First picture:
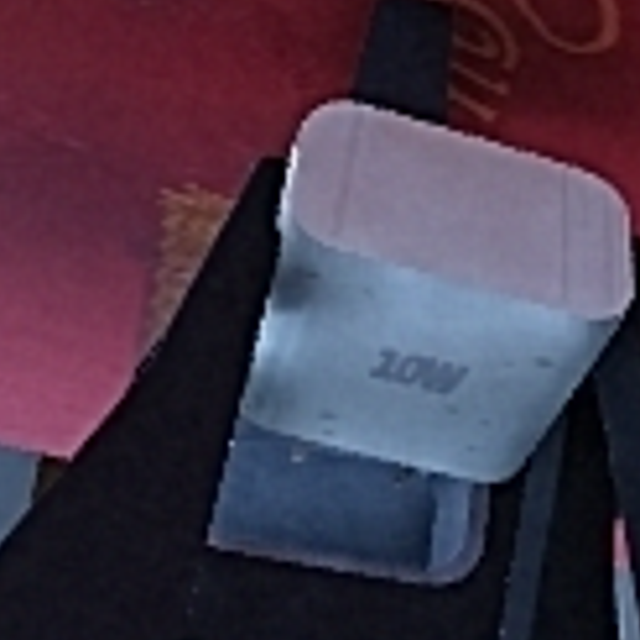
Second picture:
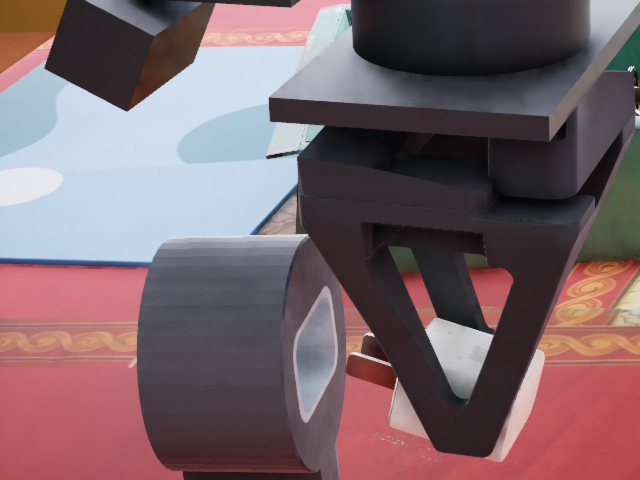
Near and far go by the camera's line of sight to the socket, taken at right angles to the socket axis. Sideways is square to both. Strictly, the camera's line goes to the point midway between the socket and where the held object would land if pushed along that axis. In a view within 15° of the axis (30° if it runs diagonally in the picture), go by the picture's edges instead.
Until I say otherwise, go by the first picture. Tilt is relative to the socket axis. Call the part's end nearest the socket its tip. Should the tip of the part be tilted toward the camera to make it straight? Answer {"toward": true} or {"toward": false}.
{"toward": false}
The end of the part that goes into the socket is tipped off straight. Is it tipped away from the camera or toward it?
toward
